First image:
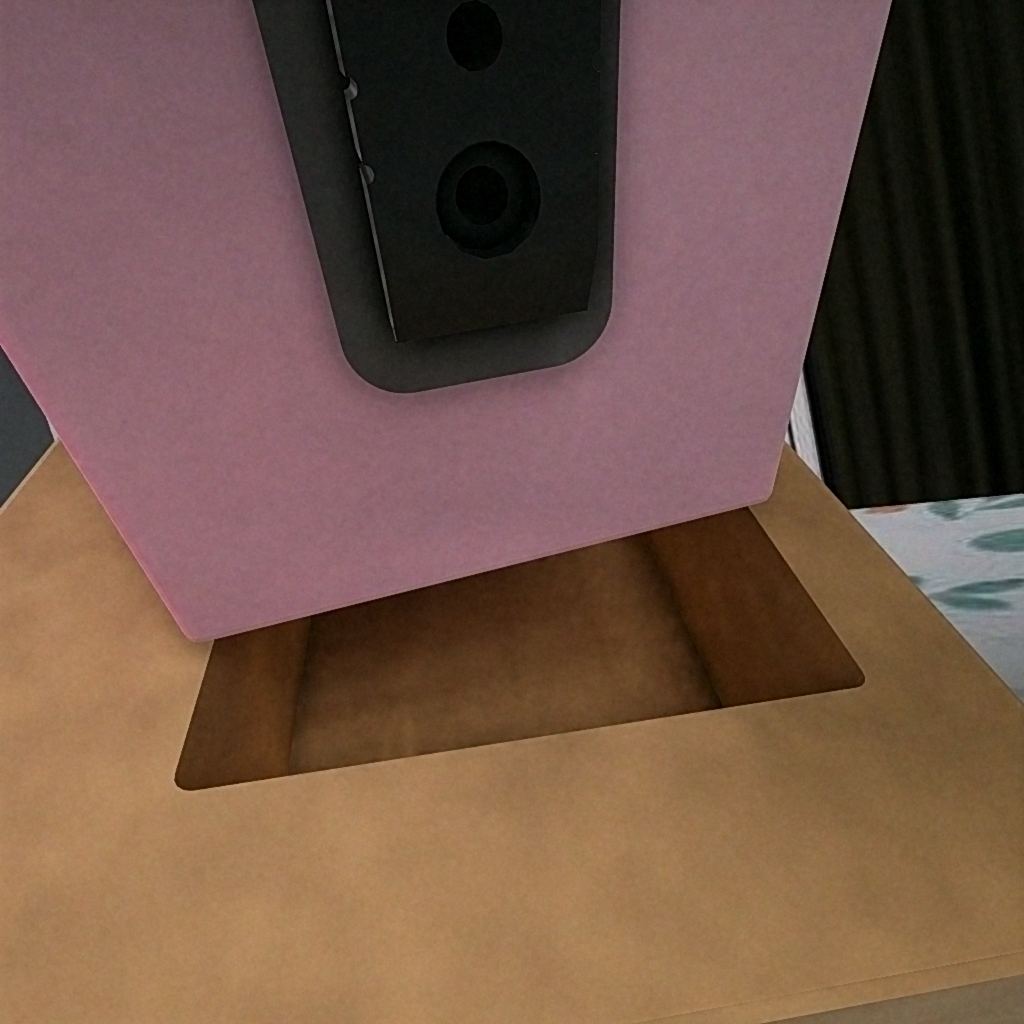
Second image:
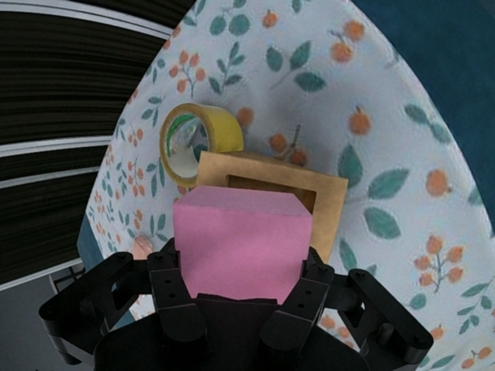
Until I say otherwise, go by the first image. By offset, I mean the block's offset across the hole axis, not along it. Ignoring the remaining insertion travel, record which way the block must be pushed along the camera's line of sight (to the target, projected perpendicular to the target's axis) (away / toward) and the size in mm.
Toward, 16 mm

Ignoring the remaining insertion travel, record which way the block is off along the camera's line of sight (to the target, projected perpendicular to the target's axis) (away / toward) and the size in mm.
Away, 16 mm

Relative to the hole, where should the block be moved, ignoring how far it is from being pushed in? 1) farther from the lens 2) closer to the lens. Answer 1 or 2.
2

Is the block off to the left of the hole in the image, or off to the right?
It's off to the left.

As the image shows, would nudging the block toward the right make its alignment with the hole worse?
No

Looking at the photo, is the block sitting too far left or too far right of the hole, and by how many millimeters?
Too far left, 7 mm

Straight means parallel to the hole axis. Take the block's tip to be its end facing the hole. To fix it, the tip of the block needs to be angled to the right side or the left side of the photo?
It needs to be angled to the left side.

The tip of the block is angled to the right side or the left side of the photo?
It is angled to the right side.

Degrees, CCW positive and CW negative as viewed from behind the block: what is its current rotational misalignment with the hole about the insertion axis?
5.8°
